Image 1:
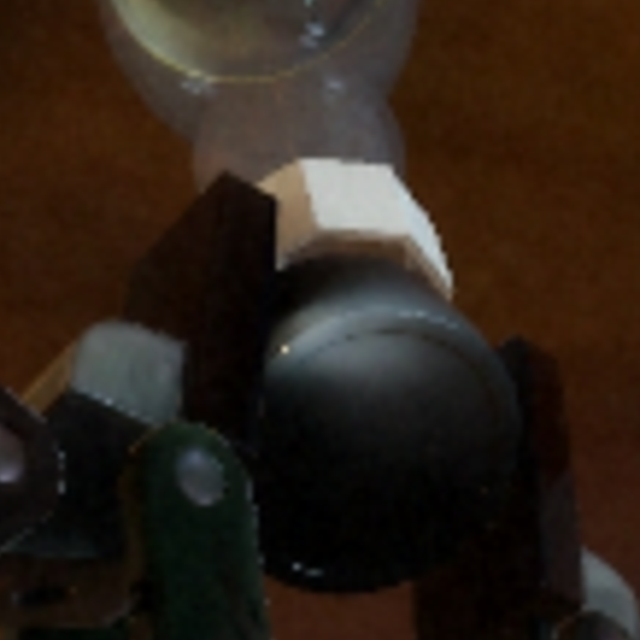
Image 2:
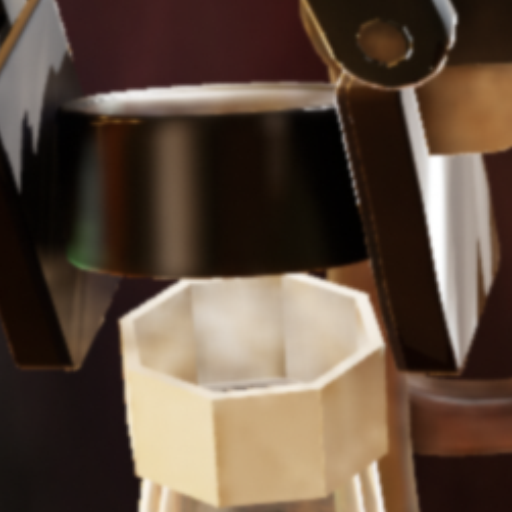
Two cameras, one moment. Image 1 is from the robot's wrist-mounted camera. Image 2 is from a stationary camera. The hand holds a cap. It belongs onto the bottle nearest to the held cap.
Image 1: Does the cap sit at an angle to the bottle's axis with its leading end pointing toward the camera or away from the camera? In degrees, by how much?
Away, 16°
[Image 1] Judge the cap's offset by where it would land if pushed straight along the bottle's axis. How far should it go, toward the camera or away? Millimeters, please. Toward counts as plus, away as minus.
+1 mm
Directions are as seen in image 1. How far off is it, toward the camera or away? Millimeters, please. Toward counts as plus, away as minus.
-1 mm
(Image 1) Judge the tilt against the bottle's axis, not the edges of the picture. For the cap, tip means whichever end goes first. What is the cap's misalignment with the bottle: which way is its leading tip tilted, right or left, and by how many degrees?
Left, 10 degrees
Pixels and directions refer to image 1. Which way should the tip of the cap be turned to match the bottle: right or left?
Right
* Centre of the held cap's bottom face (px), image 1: (329, 387)
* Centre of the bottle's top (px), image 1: (336, 317)
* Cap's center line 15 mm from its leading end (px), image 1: (367, 449)
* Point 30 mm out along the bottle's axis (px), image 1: (384, 503)
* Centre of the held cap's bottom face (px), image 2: (225, 256)
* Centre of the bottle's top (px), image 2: (249, 330)
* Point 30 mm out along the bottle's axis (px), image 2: (234, 81)
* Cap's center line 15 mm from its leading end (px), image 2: (219, 117)
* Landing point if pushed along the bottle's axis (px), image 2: (230, 341)
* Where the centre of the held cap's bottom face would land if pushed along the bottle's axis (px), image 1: (315, 327)
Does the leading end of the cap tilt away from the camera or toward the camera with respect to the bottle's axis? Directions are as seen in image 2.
Toward
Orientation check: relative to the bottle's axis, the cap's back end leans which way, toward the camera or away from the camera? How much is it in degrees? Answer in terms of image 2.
Away, 19°
